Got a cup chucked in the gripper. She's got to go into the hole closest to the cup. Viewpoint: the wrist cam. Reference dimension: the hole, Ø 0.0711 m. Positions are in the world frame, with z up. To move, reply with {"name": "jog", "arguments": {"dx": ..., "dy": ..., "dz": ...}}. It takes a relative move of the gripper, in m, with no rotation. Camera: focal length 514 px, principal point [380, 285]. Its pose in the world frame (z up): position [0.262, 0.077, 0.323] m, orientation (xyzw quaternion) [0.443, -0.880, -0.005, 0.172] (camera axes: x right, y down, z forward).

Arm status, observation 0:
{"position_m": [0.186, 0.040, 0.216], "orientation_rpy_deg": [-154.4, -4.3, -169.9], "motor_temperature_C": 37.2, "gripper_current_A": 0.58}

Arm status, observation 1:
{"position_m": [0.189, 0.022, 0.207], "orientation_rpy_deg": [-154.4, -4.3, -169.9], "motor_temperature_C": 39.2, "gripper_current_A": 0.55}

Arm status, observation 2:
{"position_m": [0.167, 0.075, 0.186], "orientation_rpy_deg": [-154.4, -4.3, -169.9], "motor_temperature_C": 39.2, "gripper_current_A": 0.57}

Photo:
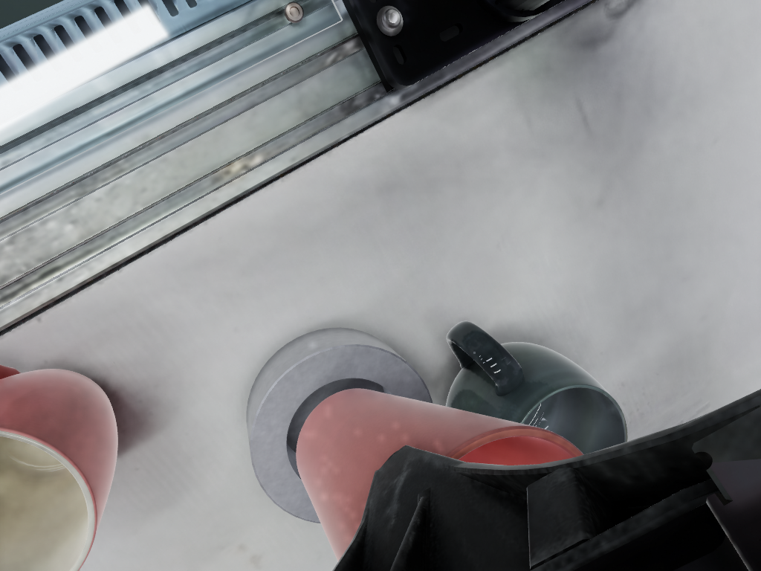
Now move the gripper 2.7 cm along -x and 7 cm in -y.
{"name": "jog", "arguments": {"dx": -0.027, "dy": -0.070, "dz": 0.000}}
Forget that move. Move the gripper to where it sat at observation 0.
{"name": "jog", "arguments": {"dx": 0.019, "dy": -0.035, "dz": 0.030}}
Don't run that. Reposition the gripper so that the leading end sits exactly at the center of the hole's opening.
{"name": "jog", "arguments": {"dx": -0.009, "dy": 0.001, "dz": -0.025}}
